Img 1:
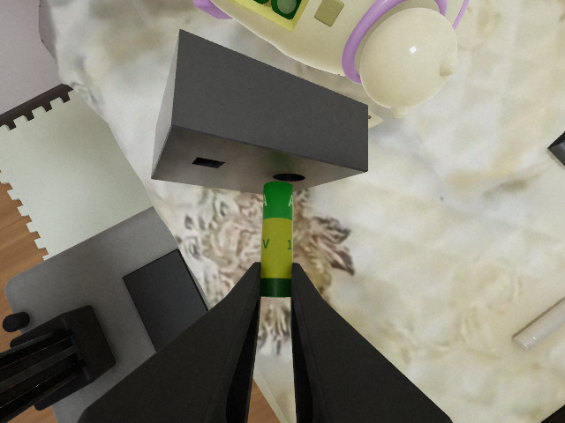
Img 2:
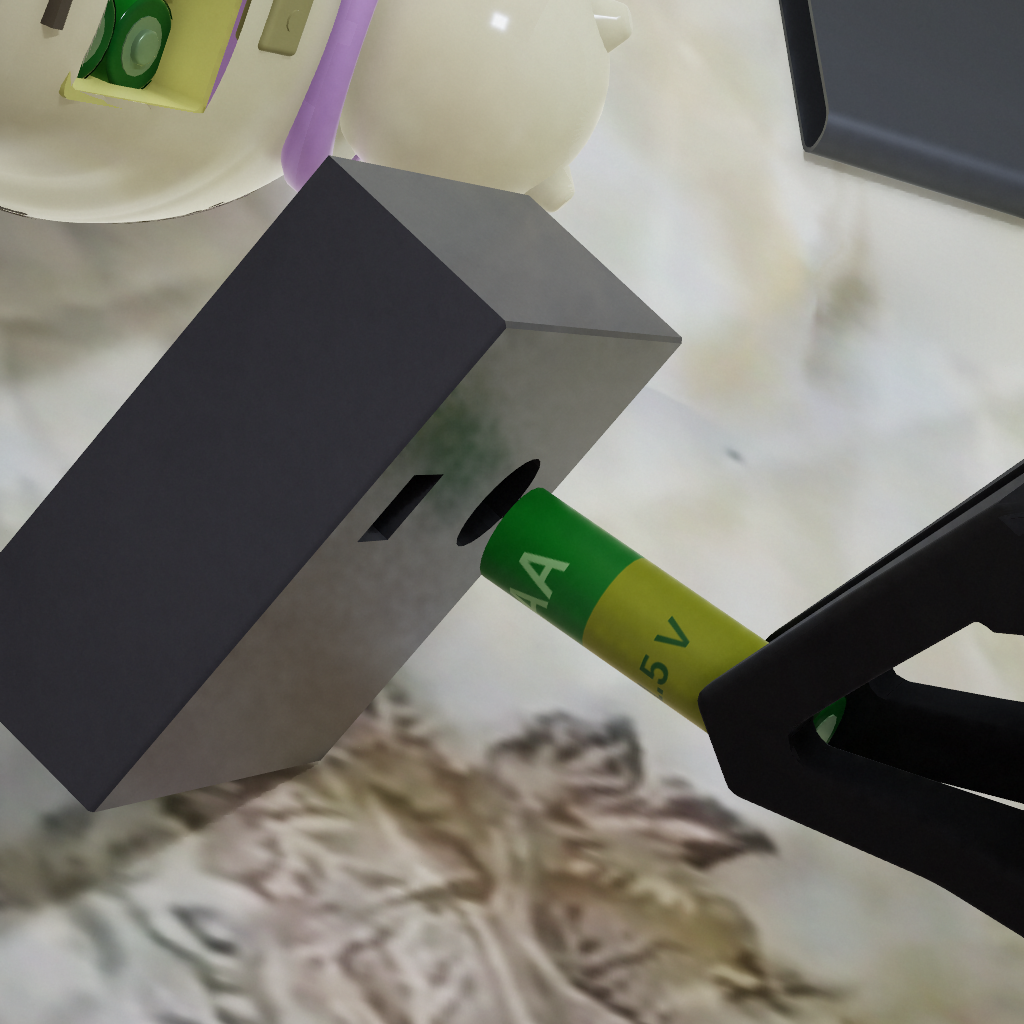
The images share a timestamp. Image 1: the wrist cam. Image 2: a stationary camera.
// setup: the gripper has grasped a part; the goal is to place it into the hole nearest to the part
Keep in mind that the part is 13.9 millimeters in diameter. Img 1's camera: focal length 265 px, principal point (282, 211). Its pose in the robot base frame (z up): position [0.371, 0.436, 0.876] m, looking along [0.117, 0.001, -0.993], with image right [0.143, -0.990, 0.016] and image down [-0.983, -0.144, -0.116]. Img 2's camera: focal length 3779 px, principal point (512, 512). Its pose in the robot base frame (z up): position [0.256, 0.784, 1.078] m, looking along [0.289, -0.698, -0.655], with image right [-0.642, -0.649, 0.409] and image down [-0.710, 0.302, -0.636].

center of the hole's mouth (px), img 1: (288, 177)
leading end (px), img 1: (278, 184)
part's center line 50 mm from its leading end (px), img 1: (275, 295)
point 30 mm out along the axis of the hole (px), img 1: (286, 240)
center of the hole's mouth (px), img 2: (498, 502)
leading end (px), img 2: (505, 526)
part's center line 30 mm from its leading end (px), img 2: (687, 653)
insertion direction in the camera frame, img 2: [-0.71, -0.67, 0.21]
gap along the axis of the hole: 4 mm
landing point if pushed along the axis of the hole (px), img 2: (483, 506)
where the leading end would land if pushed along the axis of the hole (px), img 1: (278, 176)
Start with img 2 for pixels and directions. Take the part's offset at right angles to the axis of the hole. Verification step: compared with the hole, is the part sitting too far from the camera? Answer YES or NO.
NO
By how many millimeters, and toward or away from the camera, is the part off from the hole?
5 mm toward the camera.
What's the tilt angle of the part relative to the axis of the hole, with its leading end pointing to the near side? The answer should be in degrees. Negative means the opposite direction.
-6.6
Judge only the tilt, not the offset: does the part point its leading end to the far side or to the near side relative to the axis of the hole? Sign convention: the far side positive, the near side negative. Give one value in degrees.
+6.6
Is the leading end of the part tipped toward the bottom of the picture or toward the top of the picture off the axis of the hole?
down
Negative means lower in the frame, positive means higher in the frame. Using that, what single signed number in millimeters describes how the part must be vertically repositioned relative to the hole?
+2 mm
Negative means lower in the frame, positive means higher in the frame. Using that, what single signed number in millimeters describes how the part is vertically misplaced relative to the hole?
-2 mm
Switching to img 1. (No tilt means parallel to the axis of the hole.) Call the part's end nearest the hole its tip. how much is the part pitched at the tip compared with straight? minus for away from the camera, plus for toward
-10.7°
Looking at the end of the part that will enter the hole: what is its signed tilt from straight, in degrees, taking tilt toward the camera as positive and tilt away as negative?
-10.7°
